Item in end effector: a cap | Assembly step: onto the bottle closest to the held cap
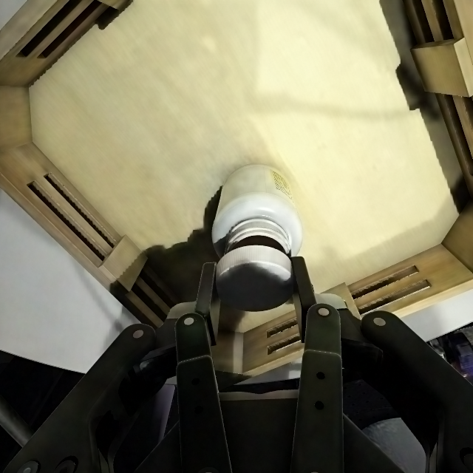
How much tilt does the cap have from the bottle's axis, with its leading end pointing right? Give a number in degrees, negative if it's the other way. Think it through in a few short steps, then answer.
Leading end at (254, 272)
10 mm back along its center line: (255, 287)
If it were straight, that would be at (254, 284)
The difference has a component of 0.5 px right
At about 2.0 px/mm, that's 0.5 / 2.0 = 0.2 mm
Its rear end leans asin(0.2 / 10) = 1° that way, so its leading end points left
=> -1
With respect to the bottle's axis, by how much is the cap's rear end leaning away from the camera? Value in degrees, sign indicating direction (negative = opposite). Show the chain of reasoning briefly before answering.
If it were straight, the cap would be seen about 35° from end-on
It's seen about 50° from end-on
Its rear end leans 50 - 35 = 15° farther from the camera, so its leading end points closer to the camera
=> 15
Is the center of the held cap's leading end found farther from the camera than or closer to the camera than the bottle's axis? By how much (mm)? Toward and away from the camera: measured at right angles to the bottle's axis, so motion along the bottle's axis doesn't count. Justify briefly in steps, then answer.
Leading end at (254, 272), bottle at (257, 261)
Gap along the axis ≈ 8.1 mm
Pushed straight on, it lands at (254, 264)
Its miss has a component of 3.0 px farther from the camera
Scale that way ≈ 1.54 px/mm
Offset = 3.0 / 1.54 = 1.9 mm
=> farther, 1.9 mm
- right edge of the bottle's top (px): (290, 260)
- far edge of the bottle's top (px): (258, 287)
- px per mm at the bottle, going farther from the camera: 1.5
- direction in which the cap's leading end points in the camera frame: [0.00, -0.68, 0.73]
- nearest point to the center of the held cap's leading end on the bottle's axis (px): (258, 269)
